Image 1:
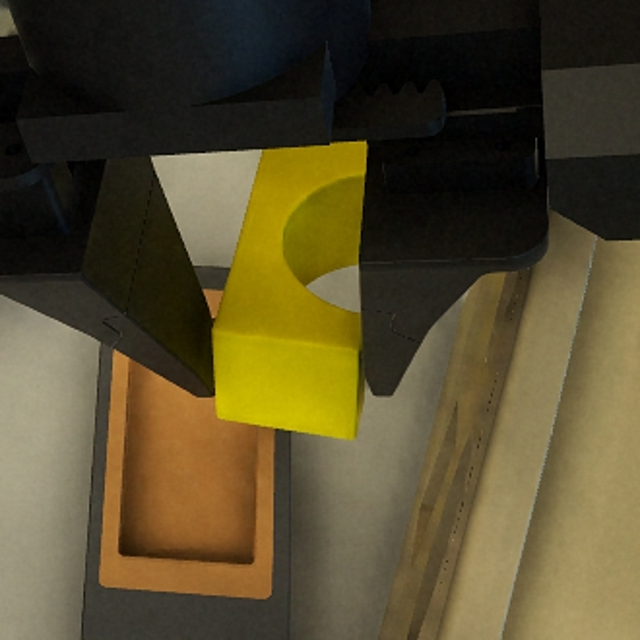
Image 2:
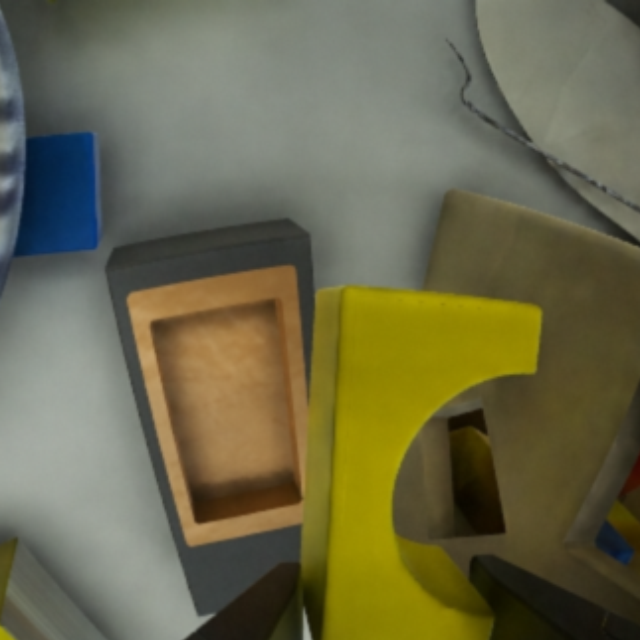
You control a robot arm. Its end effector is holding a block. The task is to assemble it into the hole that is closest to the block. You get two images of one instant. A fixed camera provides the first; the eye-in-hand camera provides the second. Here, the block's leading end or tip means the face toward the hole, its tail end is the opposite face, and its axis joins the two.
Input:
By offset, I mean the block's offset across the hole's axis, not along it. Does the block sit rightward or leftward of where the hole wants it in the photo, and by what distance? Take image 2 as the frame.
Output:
Rightward, 27.8 mm
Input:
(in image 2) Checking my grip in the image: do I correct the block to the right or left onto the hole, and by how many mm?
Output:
Left, 27.8 mm
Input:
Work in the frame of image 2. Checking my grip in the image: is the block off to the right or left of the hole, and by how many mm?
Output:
Right, 27.8 mm
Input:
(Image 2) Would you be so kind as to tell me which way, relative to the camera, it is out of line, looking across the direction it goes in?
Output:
Toward the camera
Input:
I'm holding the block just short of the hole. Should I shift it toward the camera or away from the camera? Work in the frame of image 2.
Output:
I should shift it away from the camera.
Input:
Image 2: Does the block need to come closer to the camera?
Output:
No.
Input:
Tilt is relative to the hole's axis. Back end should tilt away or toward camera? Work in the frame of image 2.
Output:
away
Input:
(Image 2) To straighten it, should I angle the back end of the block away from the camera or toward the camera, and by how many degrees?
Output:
Away from the camera, 18 degrees
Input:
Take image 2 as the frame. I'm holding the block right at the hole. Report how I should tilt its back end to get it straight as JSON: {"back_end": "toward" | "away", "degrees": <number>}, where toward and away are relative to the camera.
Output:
{"back_end": "away", "degrees": 18}
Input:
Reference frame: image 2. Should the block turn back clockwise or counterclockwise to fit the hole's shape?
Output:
counterclockwise
